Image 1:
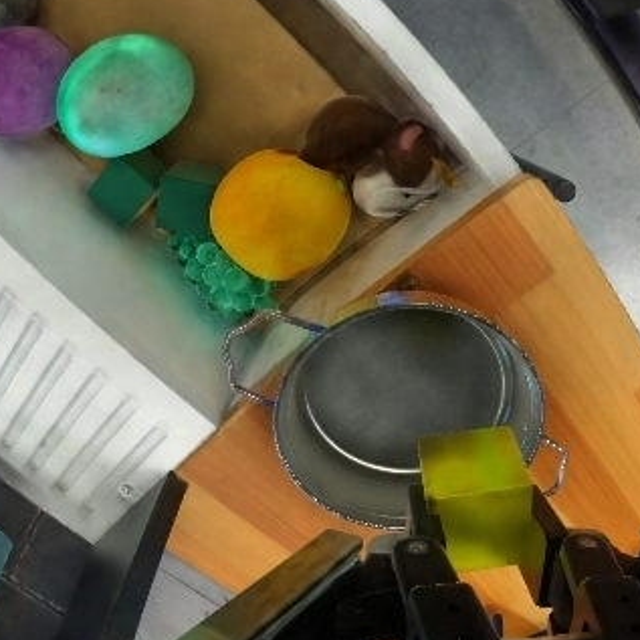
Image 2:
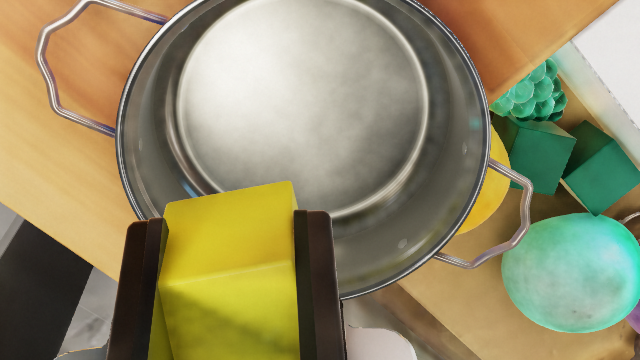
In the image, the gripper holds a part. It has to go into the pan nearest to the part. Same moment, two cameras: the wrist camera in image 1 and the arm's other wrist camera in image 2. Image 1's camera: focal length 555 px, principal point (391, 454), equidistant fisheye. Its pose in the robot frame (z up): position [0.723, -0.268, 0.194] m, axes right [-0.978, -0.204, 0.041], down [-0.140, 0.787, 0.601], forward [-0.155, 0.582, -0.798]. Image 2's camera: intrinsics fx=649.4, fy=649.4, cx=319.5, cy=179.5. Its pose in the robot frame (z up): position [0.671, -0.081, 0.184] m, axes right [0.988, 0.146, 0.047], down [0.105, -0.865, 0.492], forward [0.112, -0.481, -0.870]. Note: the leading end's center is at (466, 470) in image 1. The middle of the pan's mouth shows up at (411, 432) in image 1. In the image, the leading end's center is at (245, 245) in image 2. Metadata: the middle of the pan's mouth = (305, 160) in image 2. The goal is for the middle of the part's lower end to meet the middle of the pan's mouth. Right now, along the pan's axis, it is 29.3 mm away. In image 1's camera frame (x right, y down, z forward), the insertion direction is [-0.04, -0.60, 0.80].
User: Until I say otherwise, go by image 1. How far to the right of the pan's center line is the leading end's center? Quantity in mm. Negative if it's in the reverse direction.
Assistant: 16

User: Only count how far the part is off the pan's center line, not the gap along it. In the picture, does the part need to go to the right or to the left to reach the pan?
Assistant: It needs to go to the left.

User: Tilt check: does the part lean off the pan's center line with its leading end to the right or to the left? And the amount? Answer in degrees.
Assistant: Left, 1°

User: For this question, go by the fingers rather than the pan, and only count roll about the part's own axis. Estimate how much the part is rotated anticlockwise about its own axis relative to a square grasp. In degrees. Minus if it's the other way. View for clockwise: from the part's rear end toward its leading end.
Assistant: 9

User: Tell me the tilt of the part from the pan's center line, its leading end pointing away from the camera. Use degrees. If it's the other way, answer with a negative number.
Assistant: 1

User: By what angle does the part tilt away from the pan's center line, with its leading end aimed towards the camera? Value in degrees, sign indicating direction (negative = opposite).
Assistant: -1

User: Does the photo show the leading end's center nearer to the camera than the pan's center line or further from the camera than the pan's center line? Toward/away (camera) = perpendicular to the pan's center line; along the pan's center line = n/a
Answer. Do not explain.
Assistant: Nearer
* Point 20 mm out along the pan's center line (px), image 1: (415, 467)
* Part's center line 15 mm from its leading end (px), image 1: (474, 501)
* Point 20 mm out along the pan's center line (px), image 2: (308, 199)
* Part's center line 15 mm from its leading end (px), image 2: (241, 287)
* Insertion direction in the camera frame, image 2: [-0.05, -0.49, 0.87]
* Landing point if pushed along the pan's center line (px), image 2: (251, 182)
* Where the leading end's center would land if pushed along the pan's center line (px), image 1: (454, 419)
